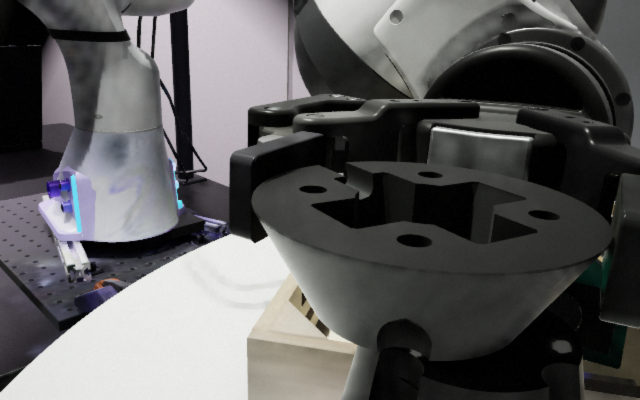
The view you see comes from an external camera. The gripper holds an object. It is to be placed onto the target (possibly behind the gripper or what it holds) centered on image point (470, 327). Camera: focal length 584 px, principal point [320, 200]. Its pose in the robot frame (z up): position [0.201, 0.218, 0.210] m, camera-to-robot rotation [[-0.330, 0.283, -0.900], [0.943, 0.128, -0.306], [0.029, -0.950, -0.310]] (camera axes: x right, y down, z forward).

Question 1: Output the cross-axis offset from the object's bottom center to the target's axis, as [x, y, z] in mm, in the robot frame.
[-1.4, 13.0, 0.0]

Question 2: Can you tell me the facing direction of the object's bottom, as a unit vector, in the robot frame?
[0.02, -0.01, -1.00]

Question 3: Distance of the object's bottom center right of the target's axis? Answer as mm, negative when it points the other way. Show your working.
Bottom at [413, 304], target at [470, 327]
Gap along the axis ≈ 4.1 mm
Pushed straight on, it lands at [411, 319]
Its miss has a component of 58.6 px left
Scale that way ≈ 4.47 px/mm
Offset = 58.6 / 4.47 = 13.1 mm
Answer: -13.1

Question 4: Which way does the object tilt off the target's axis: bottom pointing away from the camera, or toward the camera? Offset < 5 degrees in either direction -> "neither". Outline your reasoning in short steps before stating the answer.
Bottom at [413, 304]
20 mm back along its center line: [421, 221]
If it were straight, that would be at [420, 222]
The difference has a component of 0.6 px away from the camera
At about 1.55 px/mm, that's 0.6 / 1.55 = 0.4 mm
Its upper end leans asin(0.4 / 20) = 1° that way, so its bottom points toward the camera
Answer: neither
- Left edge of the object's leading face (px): [311, 288]
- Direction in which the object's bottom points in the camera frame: [-0.05, 0.95, 0.29]
